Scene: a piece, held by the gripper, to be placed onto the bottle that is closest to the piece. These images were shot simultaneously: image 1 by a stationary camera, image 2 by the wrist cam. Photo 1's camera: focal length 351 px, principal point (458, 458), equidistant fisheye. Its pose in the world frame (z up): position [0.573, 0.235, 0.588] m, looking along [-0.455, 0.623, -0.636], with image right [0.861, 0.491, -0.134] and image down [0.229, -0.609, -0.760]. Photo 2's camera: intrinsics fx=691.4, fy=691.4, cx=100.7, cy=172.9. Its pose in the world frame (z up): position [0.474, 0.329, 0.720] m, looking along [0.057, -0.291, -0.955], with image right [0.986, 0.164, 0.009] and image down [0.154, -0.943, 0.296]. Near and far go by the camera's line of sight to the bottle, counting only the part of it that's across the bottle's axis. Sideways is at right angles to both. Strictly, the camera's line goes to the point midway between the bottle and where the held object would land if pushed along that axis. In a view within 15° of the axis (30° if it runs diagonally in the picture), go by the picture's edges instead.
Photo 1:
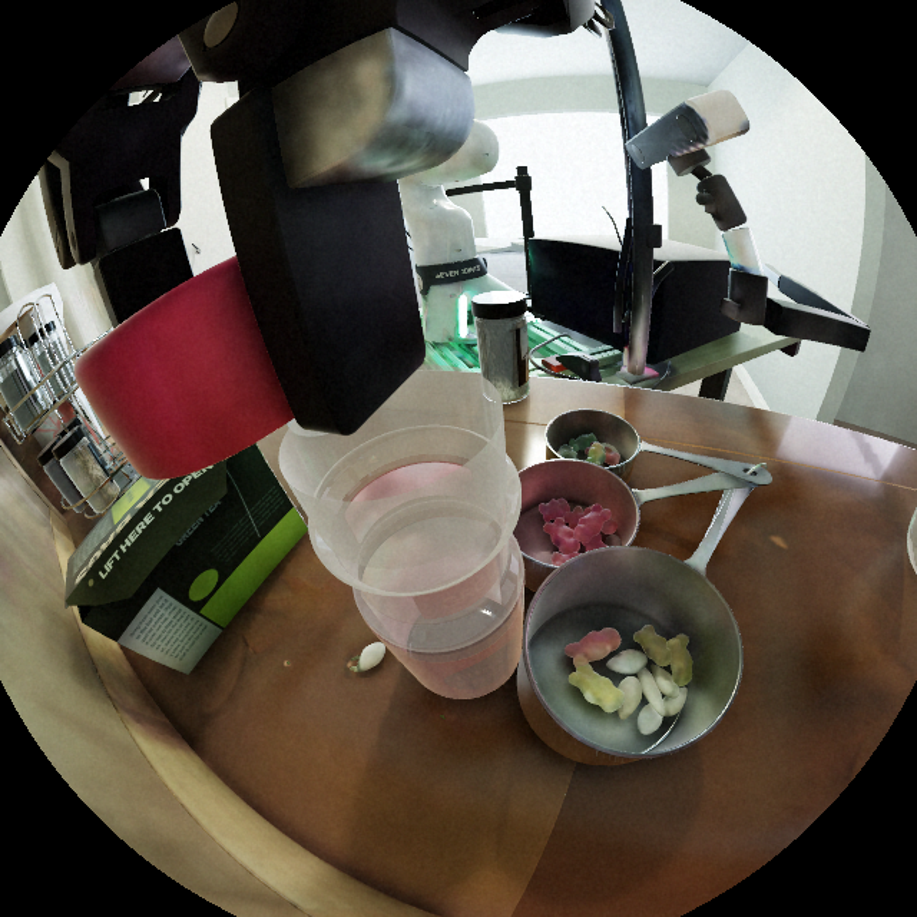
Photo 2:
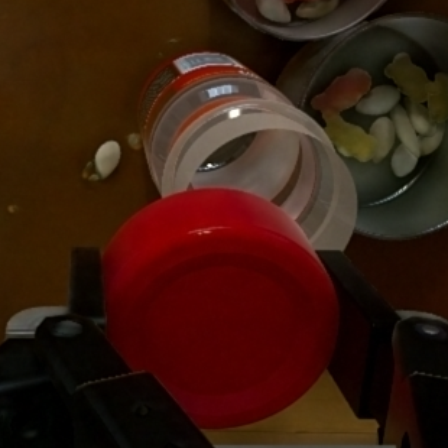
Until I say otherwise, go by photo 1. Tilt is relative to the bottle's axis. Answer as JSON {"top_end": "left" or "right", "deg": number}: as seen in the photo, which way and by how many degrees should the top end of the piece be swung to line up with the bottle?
{"top_end": "right", "deg": 3}
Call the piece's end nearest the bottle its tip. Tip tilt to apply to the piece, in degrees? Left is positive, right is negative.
+3°
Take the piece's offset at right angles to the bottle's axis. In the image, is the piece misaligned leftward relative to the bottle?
Yes
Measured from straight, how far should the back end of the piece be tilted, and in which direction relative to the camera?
3°, away from the camera
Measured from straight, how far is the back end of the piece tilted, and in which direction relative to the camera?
3°, toward the camera
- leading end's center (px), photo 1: (247, 371)
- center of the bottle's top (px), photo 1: (406, 484)
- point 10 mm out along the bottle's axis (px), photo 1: (395, 449)
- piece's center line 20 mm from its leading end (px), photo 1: (202, 272)
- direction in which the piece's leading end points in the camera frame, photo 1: [0.16, 0.71, 0.69]
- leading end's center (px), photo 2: (206, 288)
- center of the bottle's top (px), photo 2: (253, 191)
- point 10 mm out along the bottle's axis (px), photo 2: (261, 203)
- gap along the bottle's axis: 35.5 mm
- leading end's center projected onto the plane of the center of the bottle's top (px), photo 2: (187, 232)
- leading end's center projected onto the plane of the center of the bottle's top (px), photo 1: (316, 507)
